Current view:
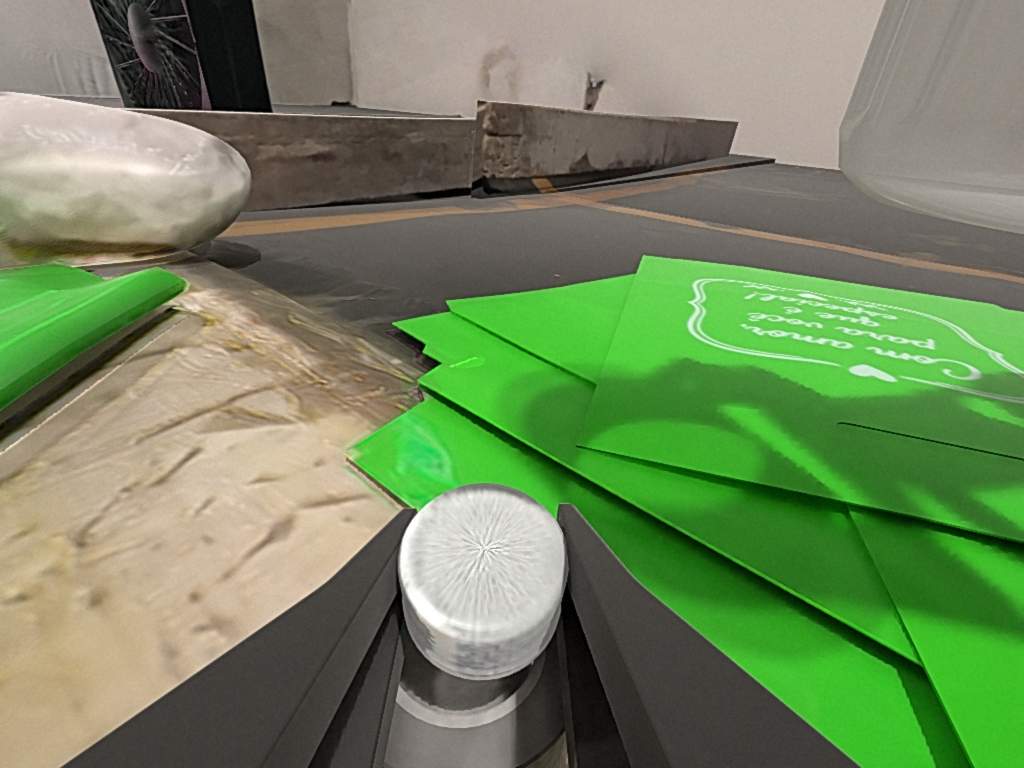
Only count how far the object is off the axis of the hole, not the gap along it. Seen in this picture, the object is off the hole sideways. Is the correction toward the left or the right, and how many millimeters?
Toward the left, 3.9 mm

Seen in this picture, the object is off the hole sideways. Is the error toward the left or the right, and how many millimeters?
Toward the right, 3.9 mm

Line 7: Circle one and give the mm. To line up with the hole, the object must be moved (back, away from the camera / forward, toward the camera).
Back, away from the camera, 2.8 mm

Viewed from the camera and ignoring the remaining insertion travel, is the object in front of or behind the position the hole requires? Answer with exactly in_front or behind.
in_front

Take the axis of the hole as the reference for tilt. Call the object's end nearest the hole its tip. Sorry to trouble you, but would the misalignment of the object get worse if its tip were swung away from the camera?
Yes
